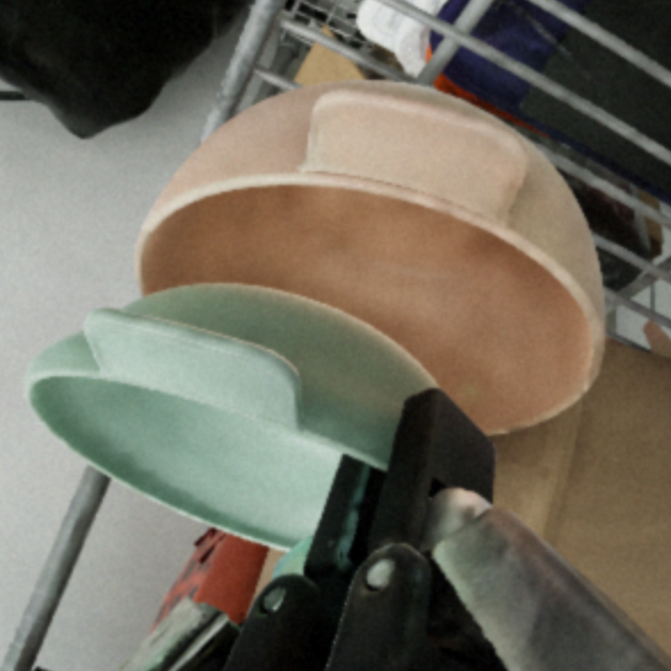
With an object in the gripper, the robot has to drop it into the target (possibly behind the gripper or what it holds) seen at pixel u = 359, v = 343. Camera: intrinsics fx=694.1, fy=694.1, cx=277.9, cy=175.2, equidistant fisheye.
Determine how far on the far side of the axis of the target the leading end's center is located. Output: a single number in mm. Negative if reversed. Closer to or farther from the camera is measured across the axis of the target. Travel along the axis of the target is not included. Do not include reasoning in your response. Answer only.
+18.2
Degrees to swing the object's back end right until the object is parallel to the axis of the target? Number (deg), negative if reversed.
+1
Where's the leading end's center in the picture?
(290, 366)
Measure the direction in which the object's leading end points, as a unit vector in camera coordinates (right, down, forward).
[0.31, -0.72, 0.63]
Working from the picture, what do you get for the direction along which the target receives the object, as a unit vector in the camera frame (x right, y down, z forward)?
[0.29, -0.73, 0.62]
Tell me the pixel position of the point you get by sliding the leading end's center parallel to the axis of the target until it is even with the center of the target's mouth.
(293, 356)
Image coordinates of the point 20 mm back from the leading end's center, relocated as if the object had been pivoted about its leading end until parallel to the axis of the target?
(268, 432)
